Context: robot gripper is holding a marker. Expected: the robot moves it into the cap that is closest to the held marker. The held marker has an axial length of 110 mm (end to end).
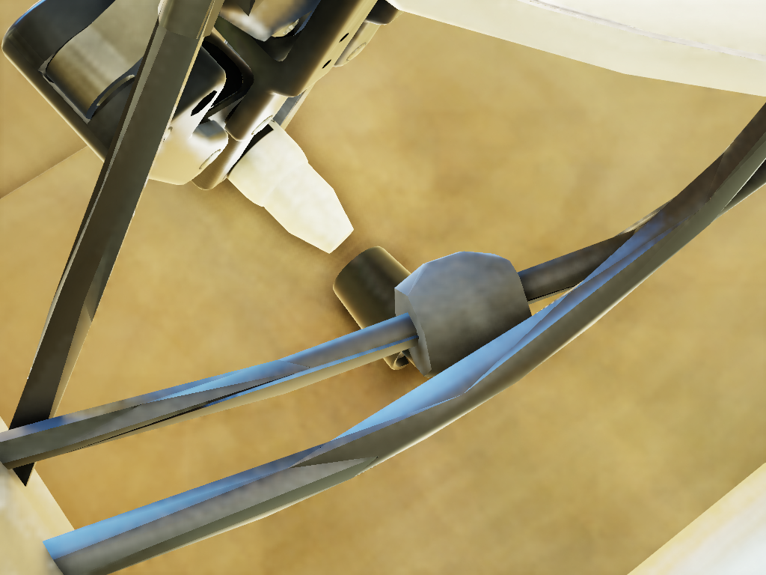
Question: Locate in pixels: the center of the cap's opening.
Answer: (358, 269)
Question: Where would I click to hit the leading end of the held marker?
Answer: (341, 241)
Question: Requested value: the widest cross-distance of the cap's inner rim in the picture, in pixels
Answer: 63 px
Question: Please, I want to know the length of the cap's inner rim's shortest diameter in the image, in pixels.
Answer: 20 px
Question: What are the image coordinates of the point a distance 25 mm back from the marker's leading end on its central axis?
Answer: (266, 164)
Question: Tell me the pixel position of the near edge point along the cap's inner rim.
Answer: (351, 262)
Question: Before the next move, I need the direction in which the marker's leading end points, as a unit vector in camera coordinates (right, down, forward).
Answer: [0.70, 0.71, -0.04]
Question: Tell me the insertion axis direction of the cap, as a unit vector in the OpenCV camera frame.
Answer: [0.64, 0.71, -0.29]
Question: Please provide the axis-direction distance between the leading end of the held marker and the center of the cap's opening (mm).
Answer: 6 mm
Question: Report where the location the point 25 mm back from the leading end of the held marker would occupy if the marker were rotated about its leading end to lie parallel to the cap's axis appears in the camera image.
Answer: (274, 167)
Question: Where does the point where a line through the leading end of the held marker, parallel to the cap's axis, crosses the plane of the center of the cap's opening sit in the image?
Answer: (359, 261)
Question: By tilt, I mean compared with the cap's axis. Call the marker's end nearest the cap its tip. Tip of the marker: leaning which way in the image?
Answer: Right
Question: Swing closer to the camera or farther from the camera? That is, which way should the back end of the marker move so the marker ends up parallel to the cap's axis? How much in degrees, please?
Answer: farther, 14.6 deg
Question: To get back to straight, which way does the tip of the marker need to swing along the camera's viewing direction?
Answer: Toward the camera
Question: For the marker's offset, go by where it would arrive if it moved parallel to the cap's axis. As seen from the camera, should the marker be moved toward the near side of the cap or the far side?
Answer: far
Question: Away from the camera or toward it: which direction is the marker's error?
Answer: Toward the camera.
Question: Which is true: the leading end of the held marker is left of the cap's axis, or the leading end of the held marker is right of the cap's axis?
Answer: right
